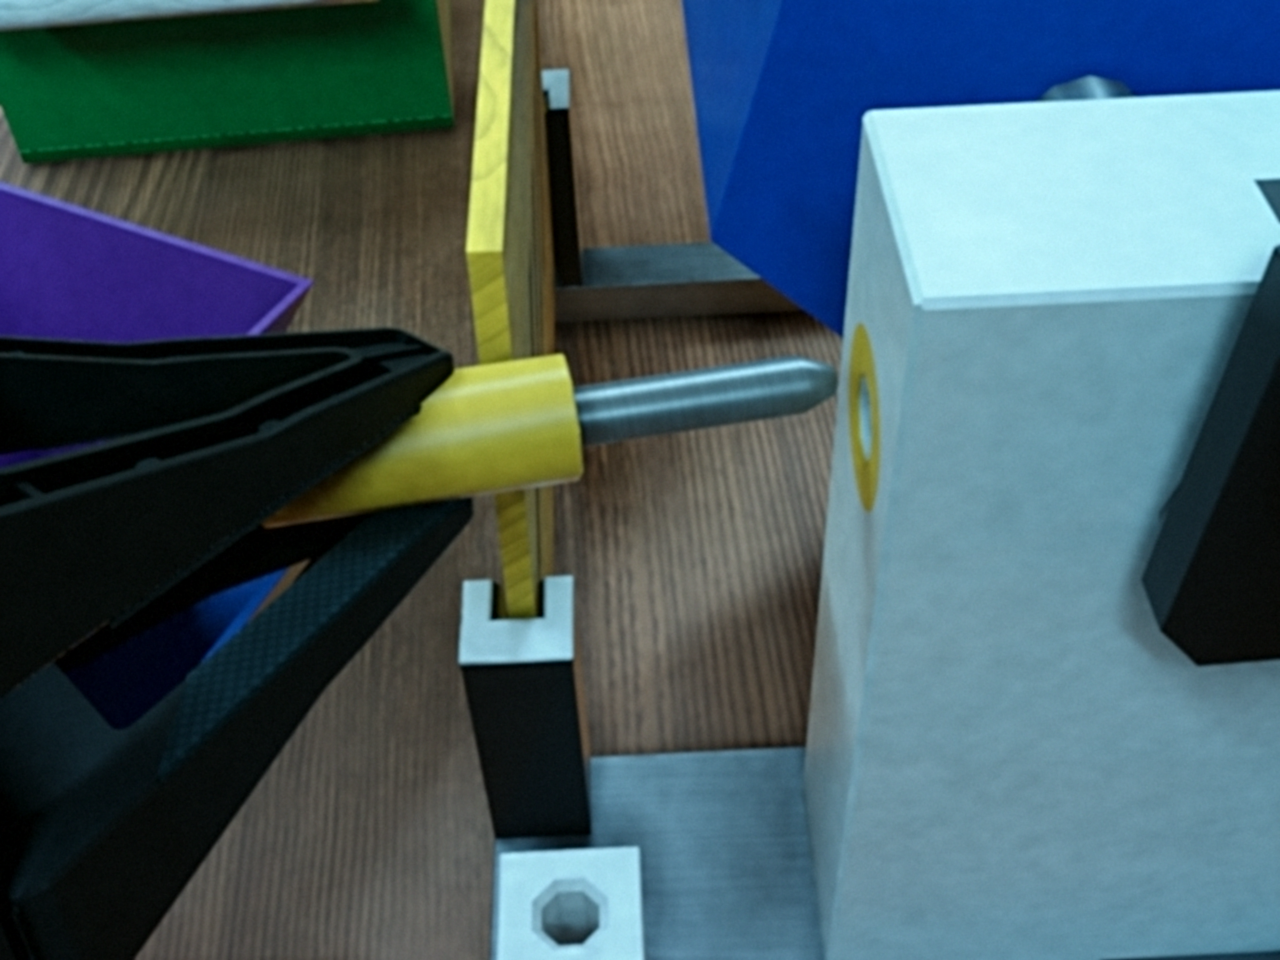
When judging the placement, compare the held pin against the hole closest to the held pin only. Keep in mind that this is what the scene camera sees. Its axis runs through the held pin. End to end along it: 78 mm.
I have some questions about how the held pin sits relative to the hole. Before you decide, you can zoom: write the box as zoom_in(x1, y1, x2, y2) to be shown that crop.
zoom_in(650, 300, 920, 570)
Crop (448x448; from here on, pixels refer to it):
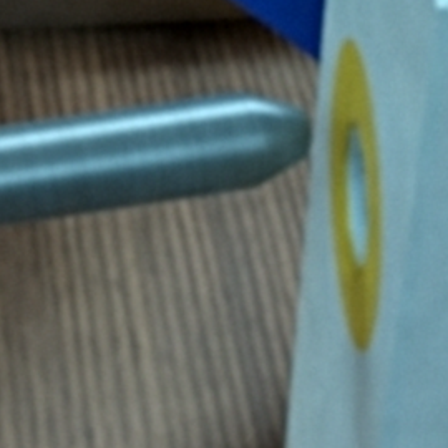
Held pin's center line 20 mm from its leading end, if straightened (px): [62, 145]
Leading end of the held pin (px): [306, 132]
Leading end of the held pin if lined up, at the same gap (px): [308, 197]
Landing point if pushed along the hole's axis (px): [353, 129]
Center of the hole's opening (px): [354, 195]
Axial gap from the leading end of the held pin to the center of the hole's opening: 0.4 cm
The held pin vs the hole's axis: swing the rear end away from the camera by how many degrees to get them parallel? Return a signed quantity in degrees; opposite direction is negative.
+7
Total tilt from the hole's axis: 9°
